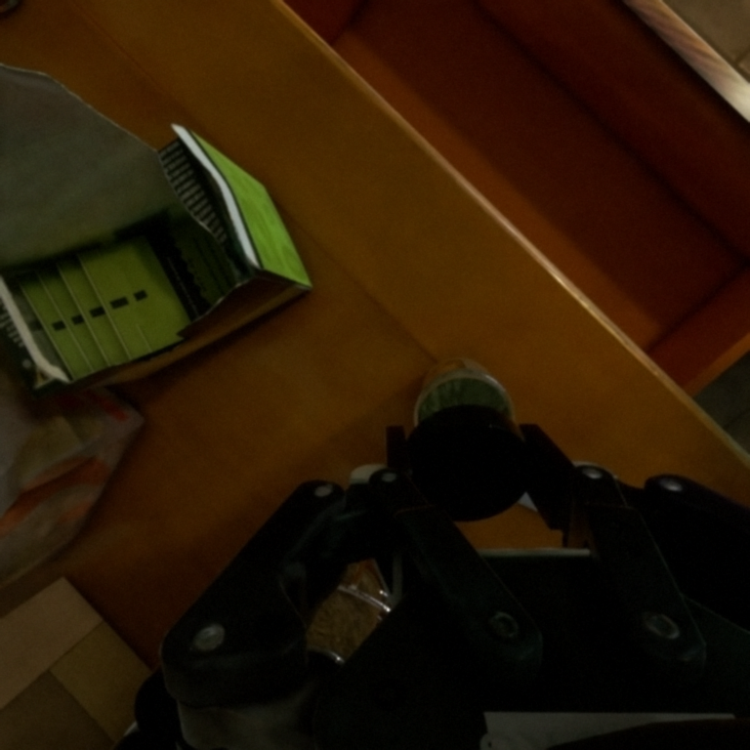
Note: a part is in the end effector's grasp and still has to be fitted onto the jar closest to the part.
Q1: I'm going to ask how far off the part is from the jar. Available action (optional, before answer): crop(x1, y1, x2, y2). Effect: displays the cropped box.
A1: crop(370, 310, 570, 510)
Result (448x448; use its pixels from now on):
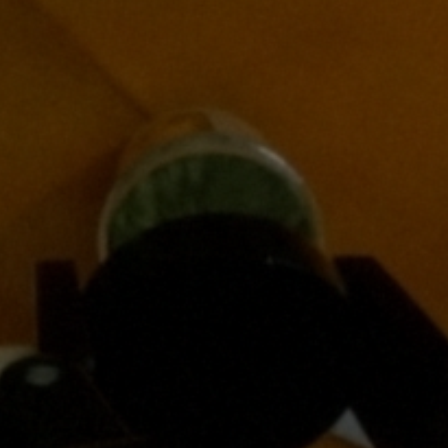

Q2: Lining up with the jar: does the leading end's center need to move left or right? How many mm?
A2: 1 mm right

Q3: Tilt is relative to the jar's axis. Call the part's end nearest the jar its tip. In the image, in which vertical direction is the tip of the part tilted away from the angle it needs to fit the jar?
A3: Up

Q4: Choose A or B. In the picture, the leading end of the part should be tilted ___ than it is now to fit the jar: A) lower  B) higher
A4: A

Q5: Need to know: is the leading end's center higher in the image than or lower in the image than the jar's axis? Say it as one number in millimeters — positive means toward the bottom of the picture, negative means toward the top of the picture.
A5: 8

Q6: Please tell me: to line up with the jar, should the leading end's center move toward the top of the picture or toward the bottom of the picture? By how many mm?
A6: 8 mm up

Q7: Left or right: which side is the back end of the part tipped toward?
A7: Right
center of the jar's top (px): [210, 248]
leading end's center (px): [208, 325]
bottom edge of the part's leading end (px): [196, 425]
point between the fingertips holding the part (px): [199, 312]
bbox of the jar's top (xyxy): [112, 150, 312, 344]
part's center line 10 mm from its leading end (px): [219, 365]
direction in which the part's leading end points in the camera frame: [0.01, -0.48, 0.88]
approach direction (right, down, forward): [0.15, -0.11, 0.98]
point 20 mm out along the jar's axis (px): [216, 273]

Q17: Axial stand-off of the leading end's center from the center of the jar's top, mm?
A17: Hard to tell from nearly end-on: roughly 12 to 31 mm. A side view would help.
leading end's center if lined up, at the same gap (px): [217, 277]
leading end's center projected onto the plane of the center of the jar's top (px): [203, 291]
